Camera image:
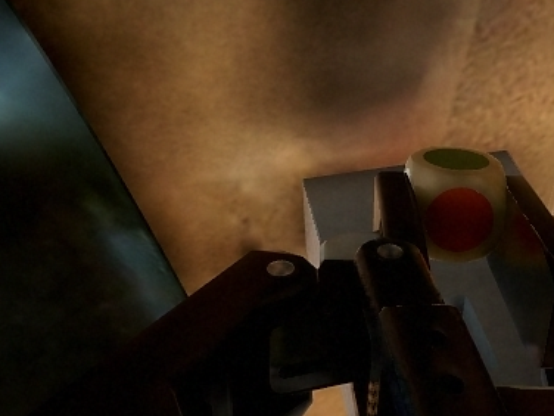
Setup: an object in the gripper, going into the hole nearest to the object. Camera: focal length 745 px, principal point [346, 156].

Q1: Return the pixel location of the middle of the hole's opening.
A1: [437, 337]

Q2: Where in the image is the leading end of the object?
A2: [447, 244]

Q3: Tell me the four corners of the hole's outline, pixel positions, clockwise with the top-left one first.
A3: [378, 309], [466, 294], [500, 367], [404, 386]

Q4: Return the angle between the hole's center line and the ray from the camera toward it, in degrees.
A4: 40°

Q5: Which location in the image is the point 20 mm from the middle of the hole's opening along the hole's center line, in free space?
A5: [442, 281]

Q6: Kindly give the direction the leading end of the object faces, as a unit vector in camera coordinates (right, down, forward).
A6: [-0.05, 0.95, 0.31]

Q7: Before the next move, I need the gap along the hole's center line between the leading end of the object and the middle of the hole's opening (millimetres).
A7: 27 mm

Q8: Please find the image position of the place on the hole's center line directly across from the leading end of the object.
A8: [444, 259]

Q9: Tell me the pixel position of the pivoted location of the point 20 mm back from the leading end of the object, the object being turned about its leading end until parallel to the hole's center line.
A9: [453, 176]

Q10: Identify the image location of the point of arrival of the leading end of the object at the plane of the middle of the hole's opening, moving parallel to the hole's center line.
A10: [439, 321]

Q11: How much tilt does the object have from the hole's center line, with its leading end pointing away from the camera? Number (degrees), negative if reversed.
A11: -19

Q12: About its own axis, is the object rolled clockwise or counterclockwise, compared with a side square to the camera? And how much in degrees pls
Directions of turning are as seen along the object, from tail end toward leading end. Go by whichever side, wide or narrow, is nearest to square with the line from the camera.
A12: Counterclockwise, 11°

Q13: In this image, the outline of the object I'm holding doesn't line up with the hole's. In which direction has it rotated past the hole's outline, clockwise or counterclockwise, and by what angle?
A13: Clockwise, 11°.

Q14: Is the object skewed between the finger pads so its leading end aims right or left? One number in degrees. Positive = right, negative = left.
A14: 0

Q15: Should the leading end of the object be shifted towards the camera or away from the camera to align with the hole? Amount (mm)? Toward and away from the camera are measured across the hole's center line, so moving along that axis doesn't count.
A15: Towards, 5 mm

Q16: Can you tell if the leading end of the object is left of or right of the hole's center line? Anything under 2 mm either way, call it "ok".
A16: ok

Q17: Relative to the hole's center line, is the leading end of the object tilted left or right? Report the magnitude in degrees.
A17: 0°
